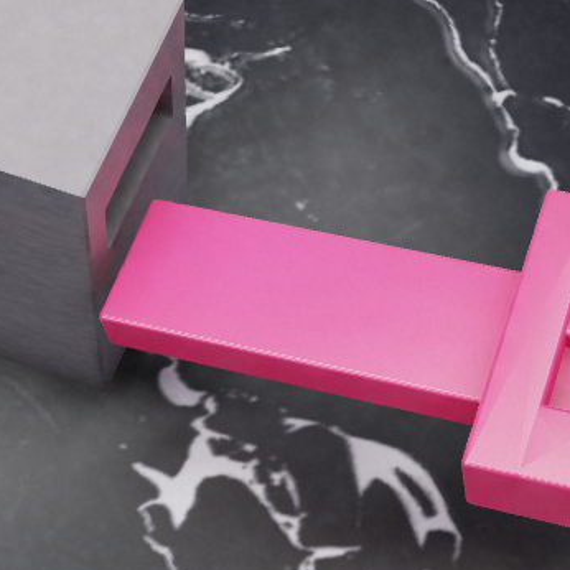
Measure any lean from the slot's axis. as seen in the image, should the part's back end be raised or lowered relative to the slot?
it should be lowered.
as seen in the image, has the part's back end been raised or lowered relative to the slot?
it's been raised.
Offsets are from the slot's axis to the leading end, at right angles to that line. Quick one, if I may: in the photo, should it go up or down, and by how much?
Up, 18 mm
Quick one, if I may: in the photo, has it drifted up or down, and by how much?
Down, 18 mm
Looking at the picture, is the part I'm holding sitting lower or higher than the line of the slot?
lower
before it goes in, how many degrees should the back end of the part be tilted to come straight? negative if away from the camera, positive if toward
-9.5°
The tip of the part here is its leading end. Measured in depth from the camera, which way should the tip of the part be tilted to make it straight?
Toward the camera
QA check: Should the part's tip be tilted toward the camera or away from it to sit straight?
The tip should be tilted 9.5° toward the camera.
